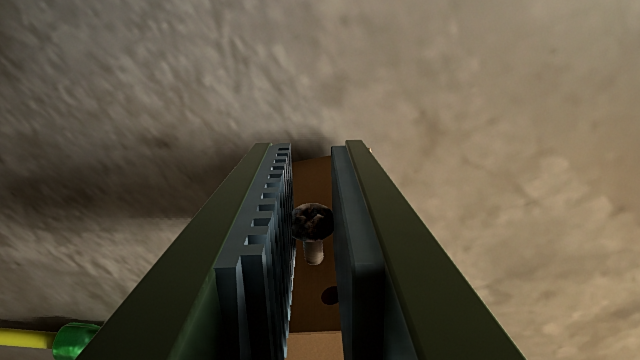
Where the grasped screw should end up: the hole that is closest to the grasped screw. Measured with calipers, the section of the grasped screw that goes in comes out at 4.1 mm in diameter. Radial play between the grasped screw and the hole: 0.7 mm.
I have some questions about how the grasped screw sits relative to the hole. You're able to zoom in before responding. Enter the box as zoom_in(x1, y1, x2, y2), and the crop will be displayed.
zoom_in(230, 130, 420, 320)
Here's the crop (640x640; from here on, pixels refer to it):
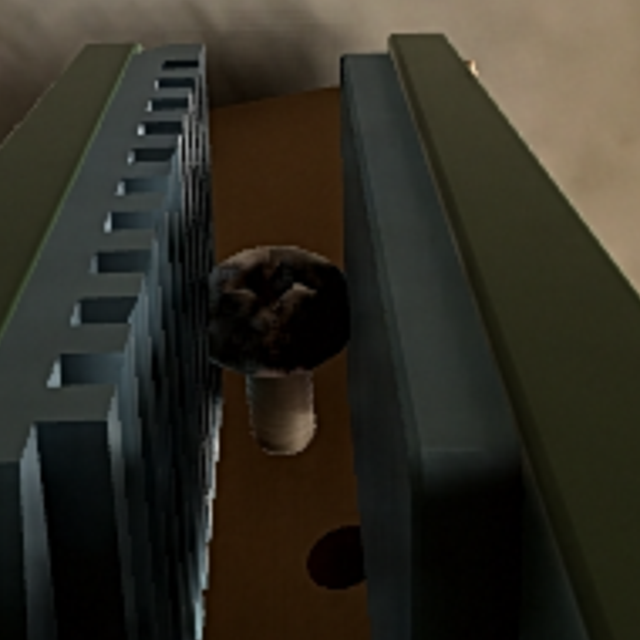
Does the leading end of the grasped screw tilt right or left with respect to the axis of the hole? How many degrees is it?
13 deg left
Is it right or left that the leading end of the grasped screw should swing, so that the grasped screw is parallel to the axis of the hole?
right
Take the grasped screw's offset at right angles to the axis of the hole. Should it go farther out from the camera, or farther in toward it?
Farther out from the camera, 2 mm.
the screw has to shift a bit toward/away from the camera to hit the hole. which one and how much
away, 2 mm
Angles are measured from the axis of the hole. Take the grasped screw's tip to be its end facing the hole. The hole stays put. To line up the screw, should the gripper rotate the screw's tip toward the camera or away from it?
Rotate the tip 9° toward the camera.
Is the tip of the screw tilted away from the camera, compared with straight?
Yes
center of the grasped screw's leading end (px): (283, 433)
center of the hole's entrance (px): (343, 557)
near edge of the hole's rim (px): (356, 585)
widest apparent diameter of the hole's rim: 78 px
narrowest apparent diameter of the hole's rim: 59 px
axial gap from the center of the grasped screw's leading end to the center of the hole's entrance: 15 mm
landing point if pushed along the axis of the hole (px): (349, 582)
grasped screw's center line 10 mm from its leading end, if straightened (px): (233, 319)
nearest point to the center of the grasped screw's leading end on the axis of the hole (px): (279, 409)
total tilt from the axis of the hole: 15 deg
